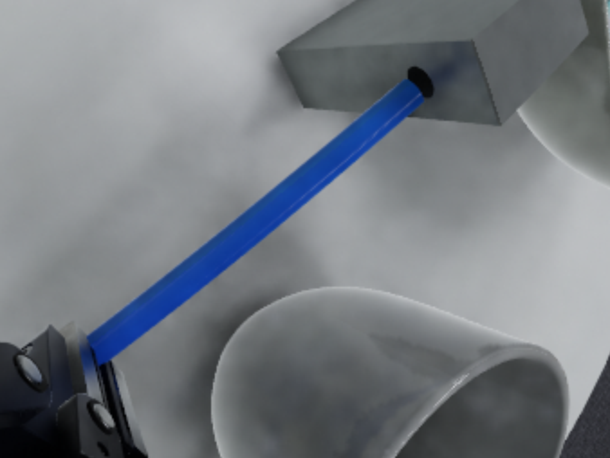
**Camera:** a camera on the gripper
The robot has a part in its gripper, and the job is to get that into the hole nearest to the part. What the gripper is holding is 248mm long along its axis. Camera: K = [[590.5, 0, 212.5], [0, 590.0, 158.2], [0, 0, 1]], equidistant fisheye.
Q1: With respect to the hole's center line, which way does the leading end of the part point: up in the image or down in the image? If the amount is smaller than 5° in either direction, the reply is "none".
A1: none

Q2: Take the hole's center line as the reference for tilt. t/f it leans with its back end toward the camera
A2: false

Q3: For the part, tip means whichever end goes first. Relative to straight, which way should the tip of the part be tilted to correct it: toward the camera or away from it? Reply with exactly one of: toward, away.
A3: away

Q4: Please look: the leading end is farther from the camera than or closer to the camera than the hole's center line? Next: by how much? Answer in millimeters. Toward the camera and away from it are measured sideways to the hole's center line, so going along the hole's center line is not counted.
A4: farther, 2 mm
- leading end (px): [413, 91]
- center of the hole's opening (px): [420, 82]
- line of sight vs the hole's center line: 52°
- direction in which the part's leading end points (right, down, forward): [0.78, -0.61, 0.13]
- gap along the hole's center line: 2 mm
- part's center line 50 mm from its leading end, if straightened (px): [271, 202]
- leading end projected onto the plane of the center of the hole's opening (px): [418, 86]
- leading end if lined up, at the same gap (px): [414, 86]
